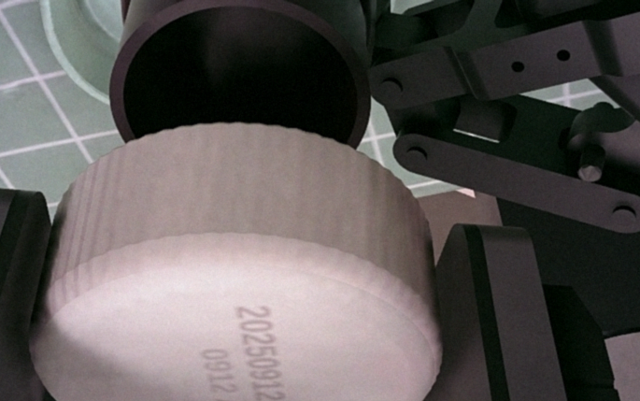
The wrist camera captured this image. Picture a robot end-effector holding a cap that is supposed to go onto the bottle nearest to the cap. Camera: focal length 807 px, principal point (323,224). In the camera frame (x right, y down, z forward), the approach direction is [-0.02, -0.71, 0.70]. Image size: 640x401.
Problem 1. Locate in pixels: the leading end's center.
(245,255)
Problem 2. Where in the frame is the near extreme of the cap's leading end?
(257,119)
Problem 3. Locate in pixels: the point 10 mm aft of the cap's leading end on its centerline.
(241,332)
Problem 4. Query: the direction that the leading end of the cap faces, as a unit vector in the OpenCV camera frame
[-0.02, -0.77, 0.63]
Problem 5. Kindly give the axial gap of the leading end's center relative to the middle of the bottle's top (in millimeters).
25.8
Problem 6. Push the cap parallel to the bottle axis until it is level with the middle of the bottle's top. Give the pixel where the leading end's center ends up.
(254,113)
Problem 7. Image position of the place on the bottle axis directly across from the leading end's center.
(229,252)
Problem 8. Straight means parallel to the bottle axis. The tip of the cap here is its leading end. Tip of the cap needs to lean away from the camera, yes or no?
Yes
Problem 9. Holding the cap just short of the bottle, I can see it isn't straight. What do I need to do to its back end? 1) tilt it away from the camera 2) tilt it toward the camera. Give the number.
2
